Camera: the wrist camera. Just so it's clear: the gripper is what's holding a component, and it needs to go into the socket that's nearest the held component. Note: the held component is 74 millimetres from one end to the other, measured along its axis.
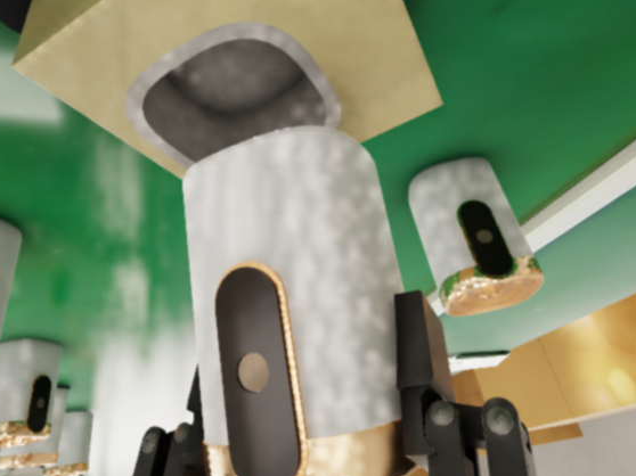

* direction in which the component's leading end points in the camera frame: [-0.16, -0.94, 0.29]
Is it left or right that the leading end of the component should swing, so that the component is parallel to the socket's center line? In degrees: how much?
1.0° right
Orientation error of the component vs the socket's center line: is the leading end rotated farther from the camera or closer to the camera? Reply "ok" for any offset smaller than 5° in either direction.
closer
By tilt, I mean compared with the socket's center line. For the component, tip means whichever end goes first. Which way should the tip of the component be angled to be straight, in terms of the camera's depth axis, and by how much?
Away from the camera, 15.2°
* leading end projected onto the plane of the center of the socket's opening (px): (273, 114)
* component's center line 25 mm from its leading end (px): (296, 256)
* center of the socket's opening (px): (239, 116)
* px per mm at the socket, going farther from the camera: 2.4
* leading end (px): (282, 170)
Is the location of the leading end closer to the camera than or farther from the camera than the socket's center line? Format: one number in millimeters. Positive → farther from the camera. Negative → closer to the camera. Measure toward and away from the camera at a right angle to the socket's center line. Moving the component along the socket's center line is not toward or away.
0
